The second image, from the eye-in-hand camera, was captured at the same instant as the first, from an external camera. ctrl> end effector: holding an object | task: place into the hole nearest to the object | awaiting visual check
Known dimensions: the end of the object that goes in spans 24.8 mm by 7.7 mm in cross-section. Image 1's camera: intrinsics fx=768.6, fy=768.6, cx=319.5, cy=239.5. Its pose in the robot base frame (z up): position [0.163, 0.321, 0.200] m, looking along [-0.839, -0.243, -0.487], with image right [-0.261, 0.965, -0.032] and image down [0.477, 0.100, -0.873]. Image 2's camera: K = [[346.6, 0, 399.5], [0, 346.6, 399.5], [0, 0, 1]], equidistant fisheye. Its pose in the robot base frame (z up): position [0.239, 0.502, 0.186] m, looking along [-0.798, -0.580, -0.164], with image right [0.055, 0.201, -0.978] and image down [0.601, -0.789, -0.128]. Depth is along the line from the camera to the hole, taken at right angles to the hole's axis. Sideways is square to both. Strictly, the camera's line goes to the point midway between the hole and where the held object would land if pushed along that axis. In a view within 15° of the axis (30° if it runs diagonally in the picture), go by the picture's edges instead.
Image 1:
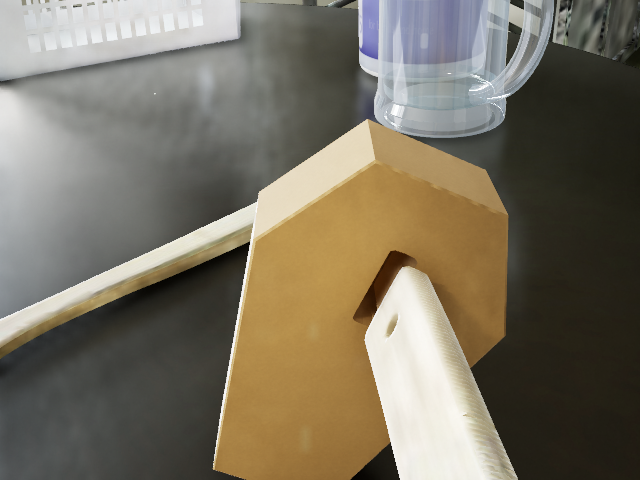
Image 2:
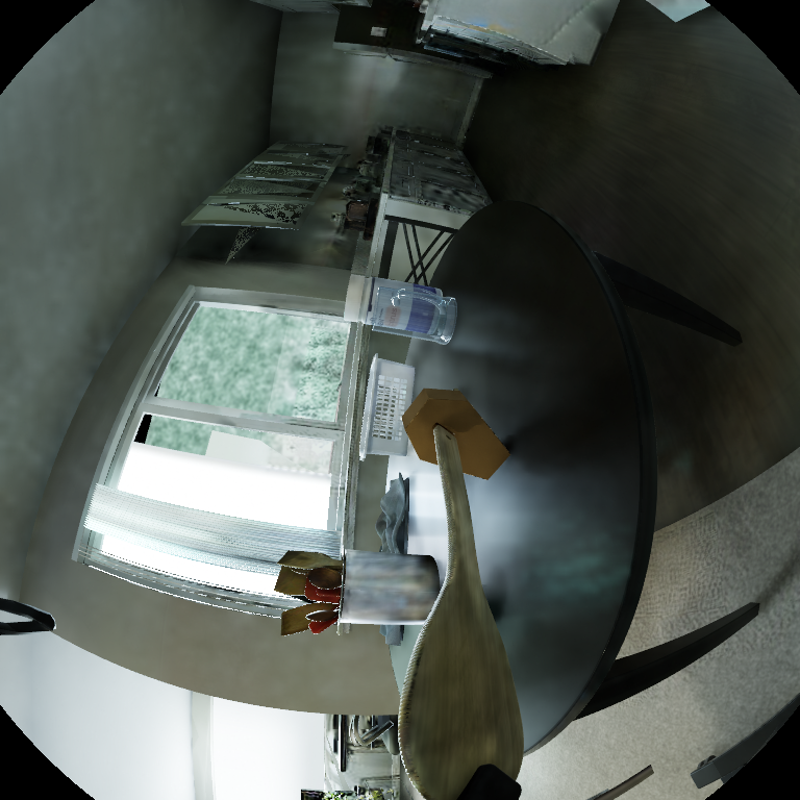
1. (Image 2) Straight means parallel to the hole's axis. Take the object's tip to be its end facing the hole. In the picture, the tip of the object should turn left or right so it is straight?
left
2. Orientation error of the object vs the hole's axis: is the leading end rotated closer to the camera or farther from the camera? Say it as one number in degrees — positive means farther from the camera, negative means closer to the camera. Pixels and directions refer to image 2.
+8
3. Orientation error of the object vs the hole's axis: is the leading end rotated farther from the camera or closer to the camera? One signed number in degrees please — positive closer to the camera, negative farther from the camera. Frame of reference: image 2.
-8
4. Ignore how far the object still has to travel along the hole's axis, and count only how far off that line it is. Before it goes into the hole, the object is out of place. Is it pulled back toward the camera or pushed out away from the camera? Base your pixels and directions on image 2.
Pulled back
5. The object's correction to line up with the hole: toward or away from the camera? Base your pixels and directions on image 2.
Away
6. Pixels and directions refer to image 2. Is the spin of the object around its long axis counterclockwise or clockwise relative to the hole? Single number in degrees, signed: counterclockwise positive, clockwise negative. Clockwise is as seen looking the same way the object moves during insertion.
-2
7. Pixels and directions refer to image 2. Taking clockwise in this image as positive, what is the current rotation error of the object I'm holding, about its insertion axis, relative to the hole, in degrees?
+2°
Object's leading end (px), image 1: (394, 304)
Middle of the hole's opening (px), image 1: (384, 290)
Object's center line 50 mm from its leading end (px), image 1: (423, 399)
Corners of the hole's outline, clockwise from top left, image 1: (391, 248), (419, 259), (377, 330), (350, 320)
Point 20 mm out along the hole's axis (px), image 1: (391, 333)
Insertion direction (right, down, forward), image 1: [-0.01, -0.49, 0.87]
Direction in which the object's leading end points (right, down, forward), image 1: [-0.03, -0.31, 0.95]
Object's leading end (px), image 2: (444, 433)
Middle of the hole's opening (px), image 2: (443, 431)
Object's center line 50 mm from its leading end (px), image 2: (447, 457)
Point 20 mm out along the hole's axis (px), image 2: (448, 440)
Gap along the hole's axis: 8.1 mm
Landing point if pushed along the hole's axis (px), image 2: (443, 429)
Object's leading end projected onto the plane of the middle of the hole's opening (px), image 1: (391, 287)
